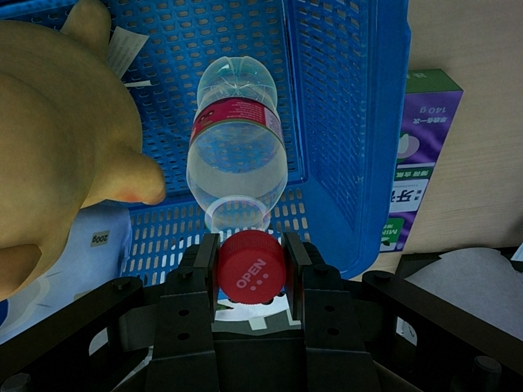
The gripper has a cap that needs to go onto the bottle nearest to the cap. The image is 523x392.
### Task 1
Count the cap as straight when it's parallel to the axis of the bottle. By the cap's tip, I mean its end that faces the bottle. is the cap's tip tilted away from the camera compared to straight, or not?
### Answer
yes

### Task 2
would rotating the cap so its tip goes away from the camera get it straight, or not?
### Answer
no
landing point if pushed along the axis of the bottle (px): (249, 220)
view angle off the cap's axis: 33 degrees
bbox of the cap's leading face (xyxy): [218, 229, 283, 284]

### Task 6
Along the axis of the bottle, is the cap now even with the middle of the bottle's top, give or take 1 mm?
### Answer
no
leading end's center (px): (251, 258)

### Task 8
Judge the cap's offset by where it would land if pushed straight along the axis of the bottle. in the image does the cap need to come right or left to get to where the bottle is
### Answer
left

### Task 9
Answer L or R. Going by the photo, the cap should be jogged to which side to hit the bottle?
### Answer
L
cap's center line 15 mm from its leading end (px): (252, 278)
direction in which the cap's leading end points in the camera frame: [-0.05, -0.39, 0.92]
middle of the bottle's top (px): (237, 220)
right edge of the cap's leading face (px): (283, 257)
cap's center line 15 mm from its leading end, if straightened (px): (252, 287)
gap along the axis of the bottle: 22.7 mm
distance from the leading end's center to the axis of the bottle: 6.0 mm
